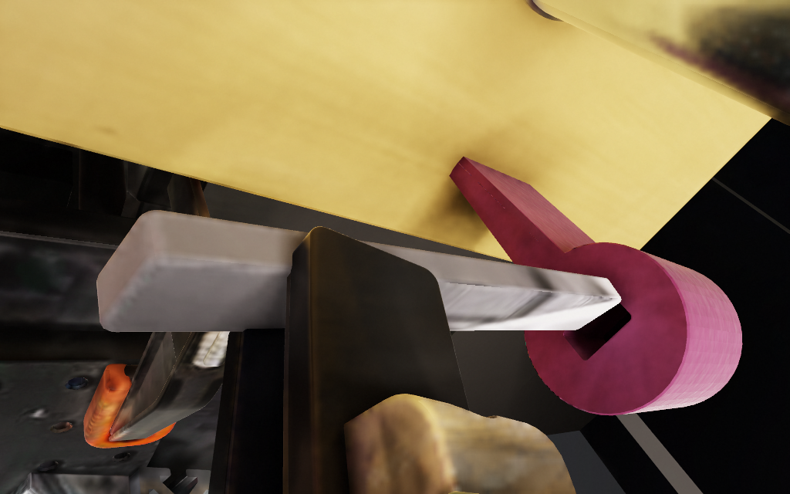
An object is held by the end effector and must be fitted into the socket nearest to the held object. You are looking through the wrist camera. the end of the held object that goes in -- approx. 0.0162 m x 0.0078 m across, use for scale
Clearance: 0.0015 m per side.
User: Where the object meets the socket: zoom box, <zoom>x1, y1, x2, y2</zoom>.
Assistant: <zoom>420, 200, 690, 470</zoom>
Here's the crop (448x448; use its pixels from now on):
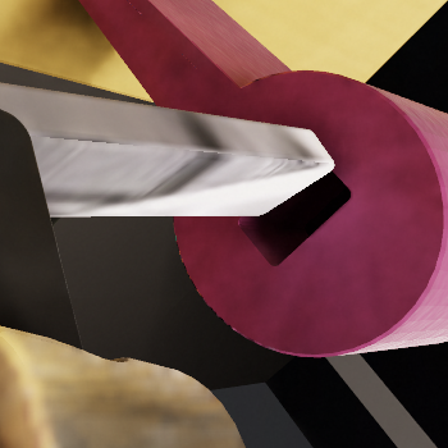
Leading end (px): (289, 172)
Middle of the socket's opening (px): (292, 208)
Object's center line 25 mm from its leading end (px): (216, 167)
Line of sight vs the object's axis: 24 deg
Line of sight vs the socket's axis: 27 deg
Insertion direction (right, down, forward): [0.74, 0.16, 0.65]
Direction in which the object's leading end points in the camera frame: [0.71, 0.11, 0.69]
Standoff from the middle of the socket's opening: 3 mm
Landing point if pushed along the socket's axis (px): (296, 173)
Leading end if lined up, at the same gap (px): (284, 208)
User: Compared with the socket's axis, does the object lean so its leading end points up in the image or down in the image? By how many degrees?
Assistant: 3 deg up
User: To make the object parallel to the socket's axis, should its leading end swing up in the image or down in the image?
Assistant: Down
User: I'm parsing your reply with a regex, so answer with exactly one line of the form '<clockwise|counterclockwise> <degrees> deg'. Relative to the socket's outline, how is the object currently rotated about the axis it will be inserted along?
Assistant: clockwise 10 deg
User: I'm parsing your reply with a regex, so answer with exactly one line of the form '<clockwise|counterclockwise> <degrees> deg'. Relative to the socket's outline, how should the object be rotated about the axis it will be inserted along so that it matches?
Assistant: counterclockwise 10 deg
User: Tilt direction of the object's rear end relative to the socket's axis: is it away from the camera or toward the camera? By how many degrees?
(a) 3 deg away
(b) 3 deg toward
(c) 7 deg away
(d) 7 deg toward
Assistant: b
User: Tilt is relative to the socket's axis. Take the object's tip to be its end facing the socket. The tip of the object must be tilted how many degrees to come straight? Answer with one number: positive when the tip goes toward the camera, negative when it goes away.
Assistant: +3°
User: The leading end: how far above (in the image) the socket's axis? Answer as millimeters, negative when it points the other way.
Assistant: 6
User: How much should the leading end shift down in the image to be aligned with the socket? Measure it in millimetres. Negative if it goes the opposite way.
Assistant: 6
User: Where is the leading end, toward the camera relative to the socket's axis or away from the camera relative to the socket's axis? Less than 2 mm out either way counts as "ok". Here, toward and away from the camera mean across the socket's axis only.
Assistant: ok
